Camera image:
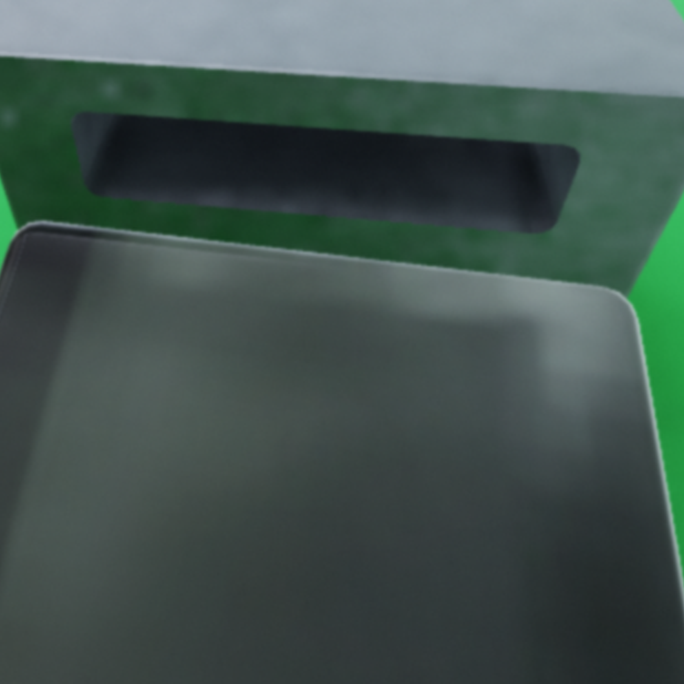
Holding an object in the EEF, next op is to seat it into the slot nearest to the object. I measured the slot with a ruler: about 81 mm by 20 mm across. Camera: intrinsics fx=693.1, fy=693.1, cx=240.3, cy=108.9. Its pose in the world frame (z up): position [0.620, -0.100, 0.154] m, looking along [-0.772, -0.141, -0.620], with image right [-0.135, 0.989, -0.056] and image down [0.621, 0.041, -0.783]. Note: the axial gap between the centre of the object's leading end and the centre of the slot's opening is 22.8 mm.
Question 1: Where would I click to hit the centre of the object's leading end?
(308, 270)

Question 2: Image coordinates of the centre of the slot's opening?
(312, 173)

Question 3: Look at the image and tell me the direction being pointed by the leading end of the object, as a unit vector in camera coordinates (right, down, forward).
[0.14, -0.83, 0.55]

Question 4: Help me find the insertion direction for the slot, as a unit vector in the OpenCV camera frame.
[0.14, -0.62, 0.77]

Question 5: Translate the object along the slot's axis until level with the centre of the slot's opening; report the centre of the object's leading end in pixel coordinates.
(316, 158)

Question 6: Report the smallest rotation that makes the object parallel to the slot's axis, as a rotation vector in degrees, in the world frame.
[0, -17, 2]

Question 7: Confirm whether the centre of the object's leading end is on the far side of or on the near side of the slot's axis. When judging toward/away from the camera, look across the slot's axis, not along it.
Near side

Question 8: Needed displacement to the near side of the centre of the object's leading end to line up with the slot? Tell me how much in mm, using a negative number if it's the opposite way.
-3.4

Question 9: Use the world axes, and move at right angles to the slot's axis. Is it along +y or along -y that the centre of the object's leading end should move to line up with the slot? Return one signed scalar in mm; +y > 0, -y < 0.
-0.6

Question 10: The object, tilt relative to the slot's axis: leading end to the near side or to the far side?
Near side

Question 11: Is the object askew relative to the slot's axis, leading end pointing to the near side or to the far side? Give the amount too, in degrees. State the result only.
Near side, 17.5°

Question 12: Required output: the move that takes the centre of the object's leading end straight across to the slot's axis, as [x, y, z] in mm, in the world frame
[0.0, -0.6, -3.4]

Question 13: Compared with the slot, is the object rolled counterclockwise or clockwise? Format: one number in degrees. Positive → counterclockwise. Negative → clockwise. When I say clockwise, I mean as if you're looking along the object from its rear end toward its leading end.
-1.2

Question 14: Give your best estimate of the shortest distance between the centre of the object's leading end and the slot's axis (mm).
3.5 mm
